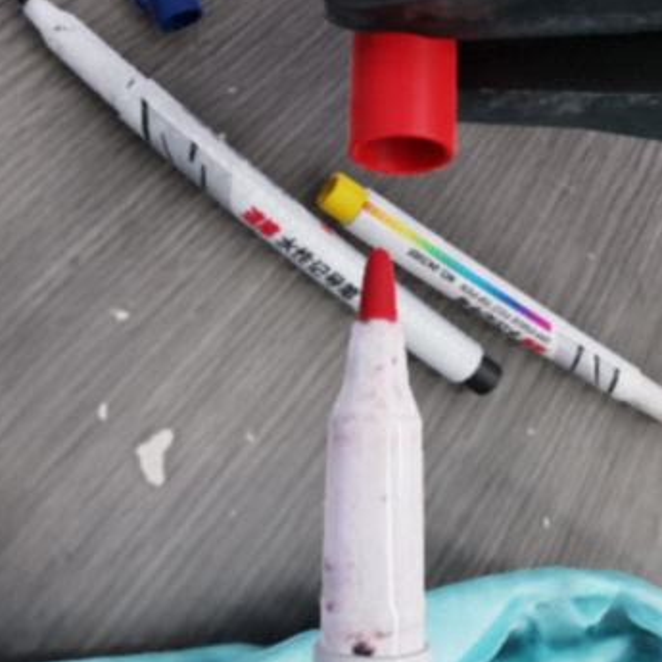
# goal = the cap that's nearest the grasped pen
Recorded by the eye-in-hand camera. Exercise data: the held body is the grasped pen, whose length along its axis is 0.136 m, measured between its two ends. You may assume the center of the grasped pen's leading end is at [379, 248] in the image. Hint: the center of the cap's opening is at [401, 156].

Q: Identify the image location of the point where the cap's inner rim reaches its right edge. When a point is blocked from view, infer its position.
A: [447, 157]
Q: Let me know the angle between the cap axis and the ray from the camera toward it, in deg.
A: 67 degrees
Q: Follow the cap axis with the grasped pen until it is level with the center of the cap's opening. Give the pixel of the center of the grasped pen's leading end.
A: [382, 147]
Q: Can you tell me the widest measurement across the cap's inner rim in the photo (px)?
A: 91 px
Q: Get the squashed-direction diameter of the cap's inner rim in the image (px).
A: 35 px
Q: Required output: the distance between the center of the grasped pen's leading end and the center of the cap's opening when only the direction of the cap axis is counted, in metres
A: 0.010 m
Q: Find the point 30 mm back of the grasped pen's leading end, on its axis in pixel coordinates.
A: [373, 579]
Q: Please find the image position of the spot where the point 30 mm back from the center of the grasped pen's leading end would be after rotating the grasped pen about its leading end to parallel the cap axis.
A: [372, 578]
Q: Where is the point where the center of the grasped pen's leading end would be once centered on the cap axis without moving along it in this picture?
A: [399, 255]
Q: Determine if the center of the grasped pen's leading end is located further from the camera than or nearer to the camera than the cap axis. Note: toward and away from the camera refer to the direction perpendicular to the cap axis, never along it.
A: Nearer
